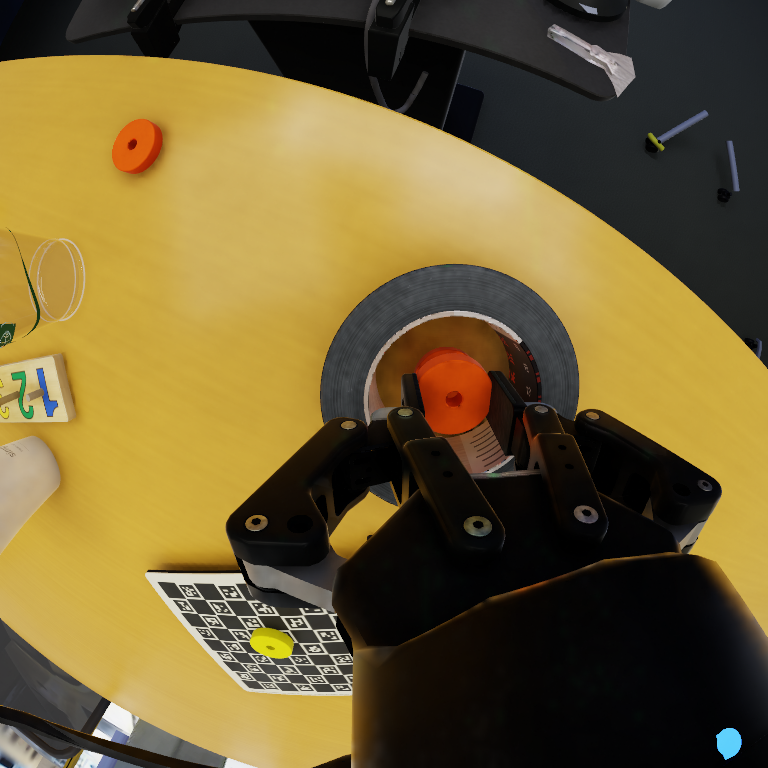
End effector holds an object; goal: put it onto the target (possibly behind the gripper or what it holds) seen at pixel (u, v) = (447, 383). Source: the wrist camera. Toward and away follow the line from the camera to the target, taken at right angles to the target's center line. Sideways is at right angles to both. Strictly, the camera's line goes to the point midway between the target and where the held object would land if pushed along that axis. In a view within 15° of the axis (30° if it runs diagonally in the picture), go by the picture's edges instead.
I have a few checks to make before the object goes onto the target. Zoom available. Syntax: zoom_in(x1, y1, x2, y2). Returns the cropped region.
zoom_in(370, 290, 540, 460)
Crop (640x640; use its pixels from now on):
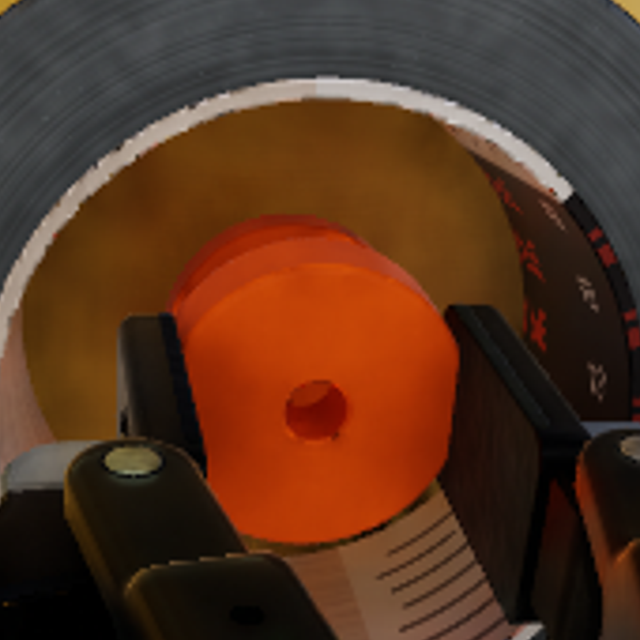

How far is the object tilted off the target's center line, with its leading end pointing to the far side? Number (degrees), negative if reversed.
-9

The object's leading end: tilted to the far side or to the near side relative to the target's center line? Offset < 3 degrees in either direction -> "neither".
near side

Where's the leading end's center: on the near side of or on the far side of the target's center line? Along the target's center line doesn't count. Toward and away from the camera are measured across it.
near side

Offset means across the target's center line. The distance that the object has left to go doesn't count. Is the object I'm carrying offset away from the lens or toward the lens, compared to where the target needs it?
It's offset toward the lens.

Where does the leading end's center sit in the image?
[302, 376]

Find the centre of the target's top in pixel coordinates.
[292, 351]

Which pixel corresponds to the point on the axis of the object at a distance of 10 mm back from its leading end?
[316, 413]

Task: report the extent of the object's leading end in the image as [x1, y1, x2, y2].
[154, 236, 445, 504]

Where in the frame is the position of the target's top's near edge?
[241, 235]

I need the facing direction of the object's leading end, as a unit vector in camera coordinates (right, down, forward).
[-0.01, -0.41, 0.91]

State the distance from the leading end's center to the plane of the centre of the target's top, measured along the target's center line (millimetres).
28.0 mm

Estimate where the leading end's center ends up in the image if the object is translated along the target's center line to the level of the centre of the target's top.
[277, 319]

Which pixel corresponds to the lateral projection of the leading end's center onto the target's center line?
[319, 412]

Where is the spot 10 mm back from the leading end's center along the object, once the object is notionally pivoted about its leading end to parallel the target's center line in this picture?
[312, 401]
